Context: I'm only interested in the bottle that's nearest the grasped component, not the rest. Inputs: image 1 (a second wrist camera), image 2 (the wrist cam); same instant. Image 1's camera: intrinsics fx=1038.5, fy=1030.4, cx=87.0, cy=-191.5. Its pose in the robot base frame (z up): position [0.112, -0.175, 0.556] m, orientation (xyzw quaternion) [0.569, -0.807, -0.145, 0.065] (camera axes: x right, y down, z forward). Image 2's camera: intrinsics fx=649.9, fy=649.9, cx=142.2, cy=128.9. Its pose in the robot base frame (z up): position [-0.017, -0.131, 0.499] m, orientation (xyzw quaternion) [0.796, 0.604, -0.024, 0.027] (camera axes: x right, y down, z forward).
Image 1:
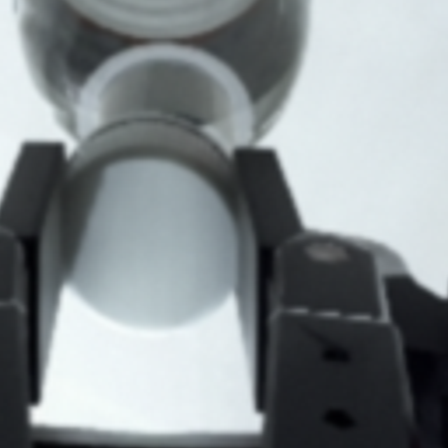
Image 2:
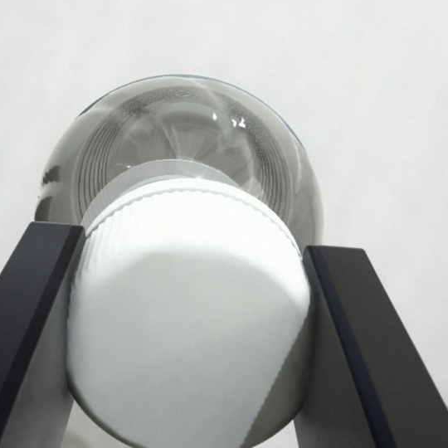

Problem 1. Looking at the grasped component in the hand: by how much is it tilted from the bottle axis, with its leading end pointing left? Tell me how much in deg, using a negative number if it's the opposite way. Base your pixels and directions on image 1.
-1
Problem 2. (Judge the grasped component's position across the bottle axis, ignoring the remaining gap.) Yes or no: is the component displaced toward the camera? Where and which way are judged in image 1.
No
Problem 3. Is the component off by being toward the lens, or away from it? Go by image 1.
Away from the lens, 0.7 mm.
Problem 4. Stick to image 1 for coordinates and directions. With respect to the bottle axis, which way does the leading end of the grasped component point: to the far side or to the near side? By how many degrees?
Far side, 15°
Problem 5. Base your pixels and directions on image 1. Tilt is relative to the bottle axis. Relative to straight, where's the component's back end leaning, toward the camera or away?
It's leaning toward the camera.
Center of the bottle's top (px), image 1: (164, 124)
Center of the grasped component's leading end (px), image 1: (150, 202)
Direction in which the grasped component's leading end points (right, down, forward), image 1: [0.09, -0.05, 1.00]
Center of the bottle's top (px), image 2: (172, 257)
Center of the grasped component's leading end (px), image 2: (187, 286)
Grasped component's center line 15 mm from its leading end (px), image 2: (188, 357)
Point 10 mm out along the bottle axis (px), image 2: (170, 272)
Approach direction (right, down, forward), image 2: [0.07, -0.01, 1.00]
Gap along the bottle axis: 20.5 mm
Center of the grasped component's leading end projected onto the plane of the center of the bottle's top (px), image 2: (187, 254)
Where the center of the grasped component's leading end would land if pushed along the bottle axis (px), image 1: (150, 127)
